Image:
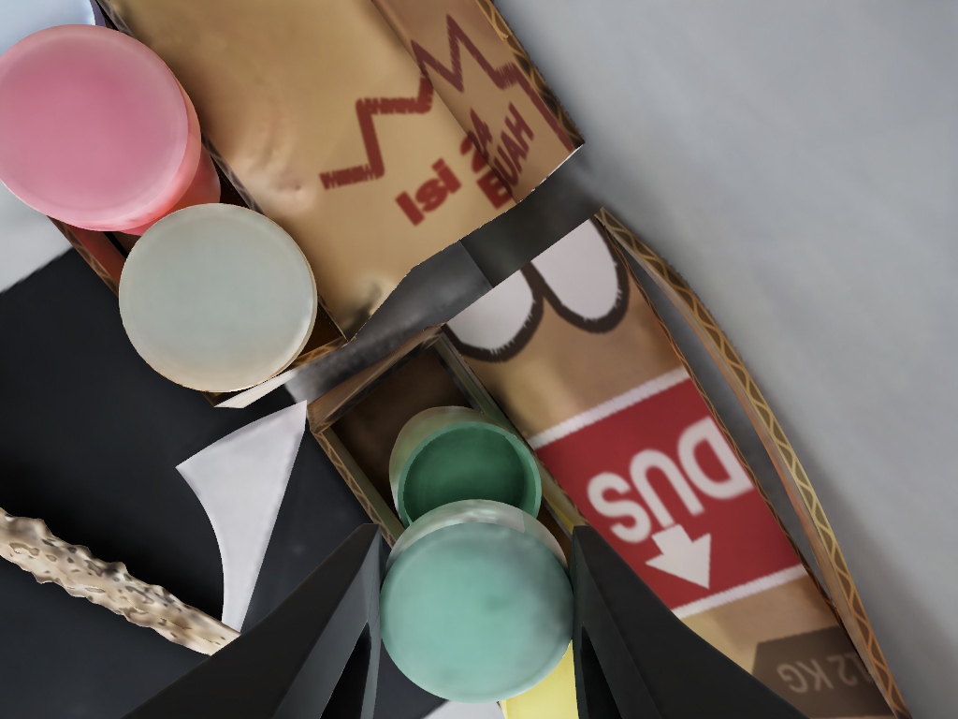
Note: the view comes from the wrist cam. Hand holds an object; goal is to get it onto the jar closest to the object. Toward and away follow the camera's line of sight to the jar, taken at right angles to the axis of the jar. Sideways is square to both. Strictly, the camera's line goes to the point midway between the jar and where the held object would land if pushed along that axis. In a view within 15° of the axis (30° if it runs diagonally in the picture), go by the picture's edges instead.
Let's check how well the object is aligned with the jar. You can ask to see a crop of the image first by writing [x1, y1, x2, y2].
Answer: [310, 199, 830, 719]
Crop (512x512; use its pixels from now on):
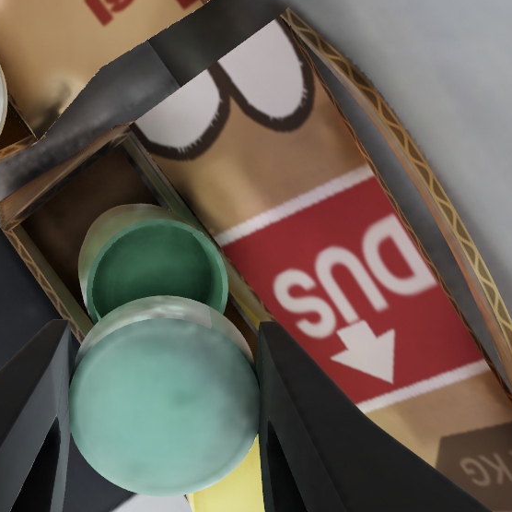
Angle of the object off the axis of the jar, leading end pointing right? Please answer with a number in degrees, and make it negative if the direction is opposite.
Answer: 12.8
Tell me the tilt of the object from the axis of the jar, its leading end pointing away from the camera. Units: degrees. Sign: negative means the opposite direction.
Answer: -3.5
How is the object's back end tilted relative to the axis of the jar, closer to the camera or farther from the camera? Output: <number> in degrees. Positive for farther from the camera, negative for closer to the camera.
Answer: 3.5
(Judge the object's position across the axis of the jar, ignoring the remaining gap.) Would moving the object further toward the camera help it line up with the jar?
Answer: Yes
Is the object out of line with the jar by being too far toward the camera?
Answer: No
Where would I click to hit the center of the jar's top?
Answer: [158, 290]
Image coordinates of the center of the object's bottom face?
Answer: [164, 382]
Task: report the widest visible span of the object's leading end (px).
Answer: 184 px
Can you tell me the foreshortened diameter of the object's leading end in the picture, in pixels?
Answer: 169 px
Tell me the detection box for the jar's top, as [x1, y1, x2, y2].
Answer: [86, 219, 228, 361]
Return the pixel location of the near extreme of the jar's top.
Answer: [122, 228]
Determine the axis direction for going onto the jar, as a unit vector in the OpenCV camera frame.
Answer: [-0.16, -0.02, 0.99]
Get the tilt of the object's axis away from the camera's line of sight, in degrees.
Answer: 27.9 deg
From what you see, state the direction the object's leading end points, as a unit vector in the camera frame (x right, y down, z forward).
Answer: [0.00, -0.19, 0.98]
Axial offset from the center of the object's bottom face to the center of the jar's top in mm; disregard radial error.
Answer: Hard to tell from nearly end-on: roughly 0 to 10 mm. A look from the side would settle it.
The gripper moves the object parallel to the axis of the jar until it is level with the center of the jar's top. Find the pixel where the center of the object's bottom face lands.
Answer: [158, 368]
